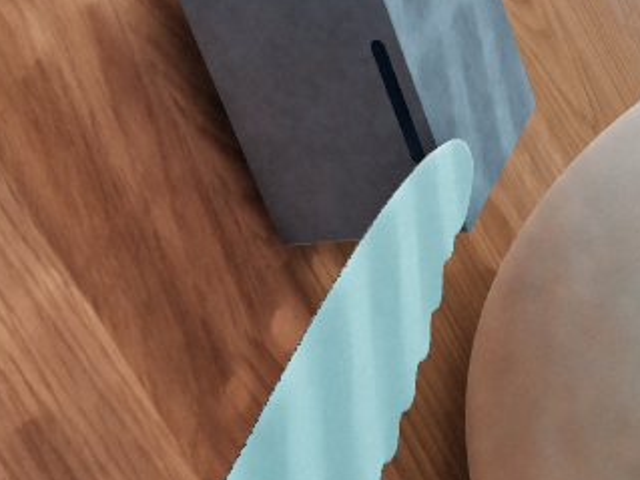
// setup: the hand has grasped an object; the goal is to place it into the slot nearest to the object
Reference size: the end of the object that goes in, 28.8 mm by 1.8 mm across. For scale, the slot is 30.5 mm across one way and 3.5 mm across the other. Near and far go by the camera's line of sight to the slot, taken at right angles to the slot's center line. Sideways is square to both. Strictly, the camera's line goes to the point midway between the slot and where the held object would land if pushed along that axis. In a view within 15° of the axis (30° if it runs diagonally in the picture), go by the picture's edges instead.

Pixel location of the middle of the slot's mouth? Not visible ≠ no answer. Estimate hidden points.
[398, 102]
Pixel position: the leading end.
[469, 153]
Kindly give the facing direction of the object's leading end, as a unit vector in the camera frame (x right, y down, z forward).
[0.35, -0.45, 0.82]
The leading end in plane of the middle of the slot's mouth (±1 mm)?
No
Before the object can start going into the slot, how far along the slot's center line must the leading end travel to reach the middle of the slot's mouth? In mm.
3 mm
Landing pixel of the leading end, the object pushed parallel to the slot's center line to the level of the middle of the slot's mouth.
[473, 145]
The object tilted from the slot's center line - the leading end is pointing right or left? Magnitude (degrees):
Left, 1 degree
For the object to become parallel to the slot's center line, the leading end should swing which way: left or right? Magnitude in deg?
Right, 1 degree
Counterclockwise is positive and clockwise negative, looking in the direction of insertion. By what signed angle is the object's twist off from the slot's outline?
-6°
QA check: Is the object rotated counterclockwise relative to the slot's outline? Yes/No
No
